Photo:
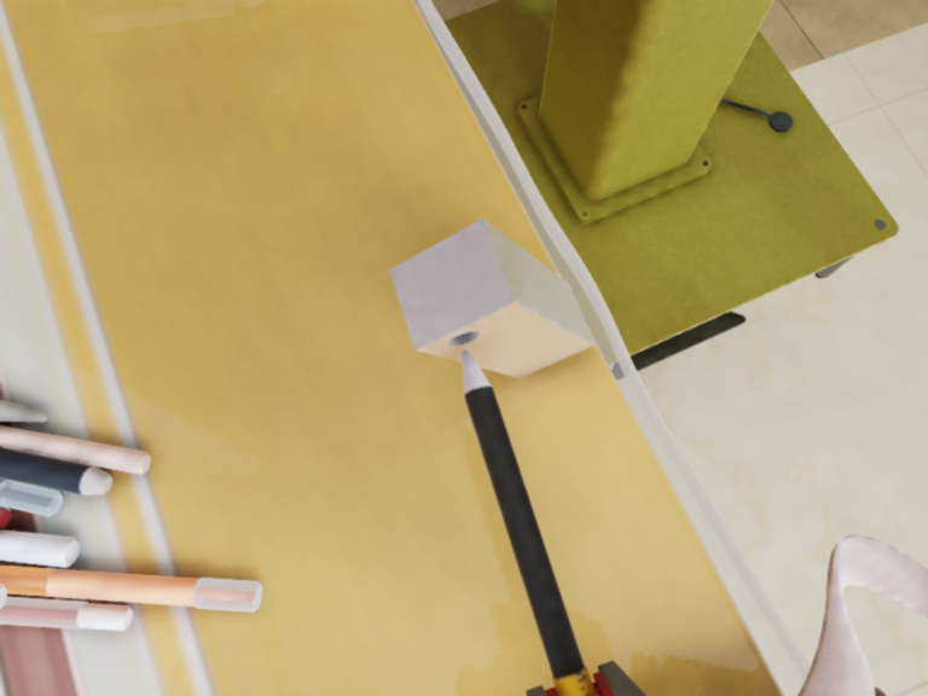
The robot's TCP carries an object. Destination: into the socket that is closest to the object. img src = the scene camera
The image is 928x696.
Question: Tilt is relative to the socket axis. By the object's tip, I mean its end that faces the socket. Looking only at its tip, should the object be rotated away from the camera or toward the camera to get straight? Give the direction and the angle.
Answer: Away from the camera, 2°

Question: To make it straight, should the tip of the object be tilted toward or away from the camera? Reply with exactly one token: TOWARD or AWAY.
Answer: AWAY

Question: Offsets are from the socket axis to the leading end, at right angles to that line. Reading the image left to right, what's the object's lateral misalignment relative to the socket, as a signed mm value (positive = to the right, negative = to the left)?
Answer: -0.9 mm

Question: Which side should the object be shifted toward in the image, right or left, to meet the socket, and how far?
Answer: Right, 0.9 mm

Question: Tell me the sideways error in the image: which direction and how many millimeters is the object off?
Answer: Left, 0.9 mm

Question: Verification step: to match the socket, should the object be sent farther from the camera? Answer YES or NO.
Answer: NO

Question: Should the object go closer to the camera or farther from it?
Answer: Closer

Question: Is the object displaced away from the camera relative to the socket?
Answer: Yes
